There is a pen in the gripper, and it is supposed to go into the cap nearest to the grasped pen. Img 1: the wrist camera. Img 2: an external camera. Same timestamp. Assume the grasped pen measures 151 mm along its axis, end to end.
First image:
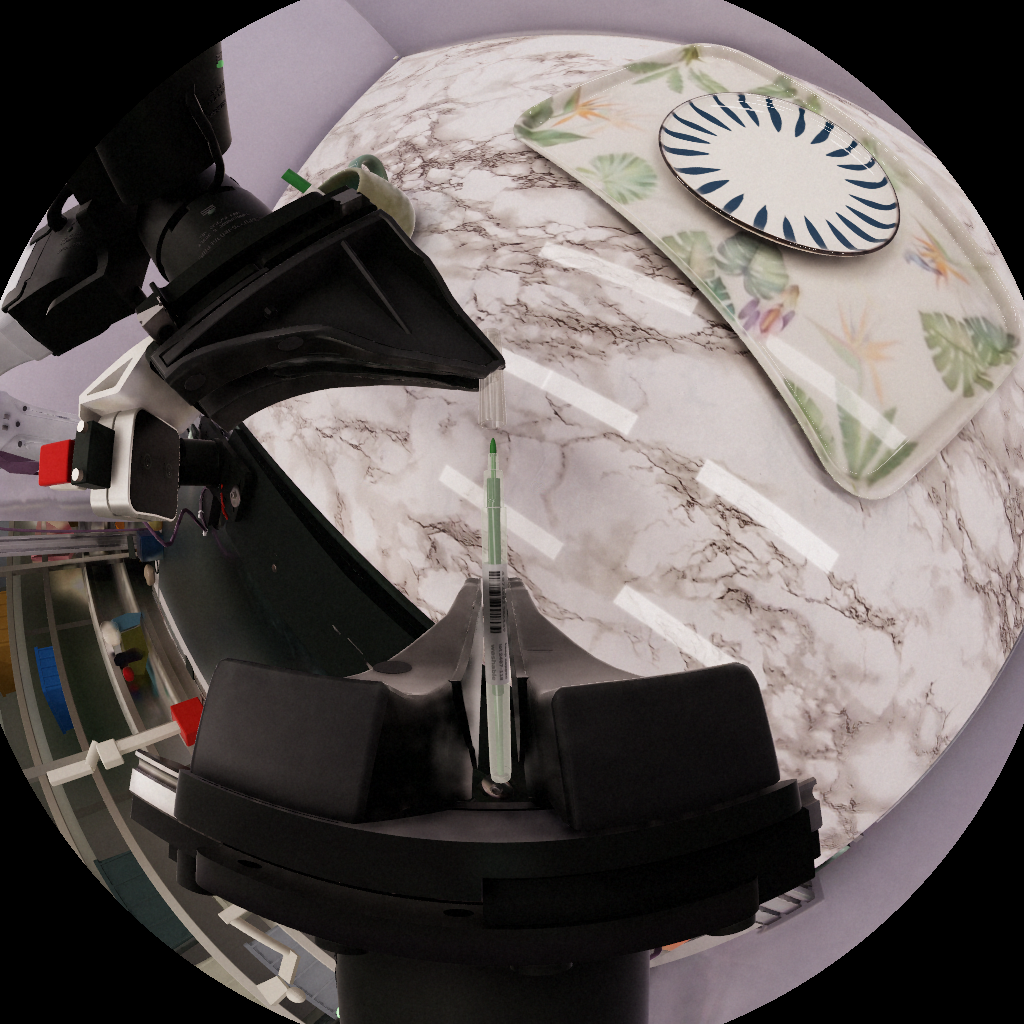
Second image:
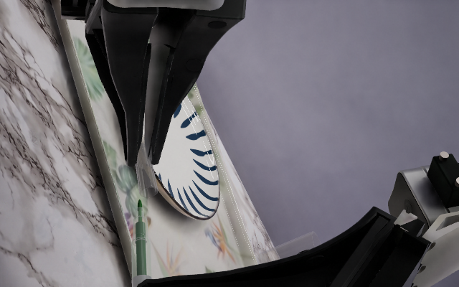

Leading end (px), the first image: (493, 437)
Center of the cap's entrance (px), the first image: (492, 424)
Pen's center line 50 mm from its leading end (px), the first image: (494, 567)
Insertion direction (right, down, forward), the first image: [-0.05, -0.99, 0.10]
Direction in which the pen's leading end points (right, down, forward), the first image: [-0.02, -1.00, 0.00]
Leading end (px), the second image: (139, 199)
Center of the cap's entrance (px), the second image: (148, 192)
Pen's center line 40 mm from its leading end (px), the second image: (141, 264)
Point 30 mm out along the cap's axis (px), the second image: (156, 238)
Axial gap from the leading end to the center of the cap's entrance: 3.6 mm
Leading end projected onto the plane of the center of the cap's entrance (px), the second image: (138, 194)
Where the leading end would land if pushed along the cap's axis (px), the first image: (492, 429)

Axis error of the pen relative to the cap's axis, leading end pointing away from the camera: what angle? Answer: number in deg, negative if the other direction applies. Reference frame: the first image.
-6

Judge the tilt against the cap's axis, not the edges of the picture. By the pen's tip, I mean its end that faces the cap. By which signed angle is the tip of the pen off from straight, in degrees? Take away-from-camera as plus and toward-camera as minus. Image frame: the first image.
-6°

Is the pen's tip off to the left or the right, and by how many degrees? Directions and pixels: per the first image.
The right, 2°

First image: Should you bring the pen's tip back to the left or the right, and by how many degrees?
The left, 2°

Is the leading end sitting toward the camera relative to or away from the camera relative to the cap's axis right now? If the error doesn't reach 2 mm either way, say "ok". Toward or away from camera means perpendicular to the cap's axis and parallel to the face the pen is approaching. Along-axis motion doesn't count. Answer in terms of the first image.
Away

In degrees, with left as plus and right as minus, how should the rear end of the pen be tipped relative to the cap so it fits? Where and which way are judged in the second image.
-6°

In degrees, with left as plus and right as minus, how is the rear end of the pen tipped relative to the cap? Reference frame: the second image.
+6°
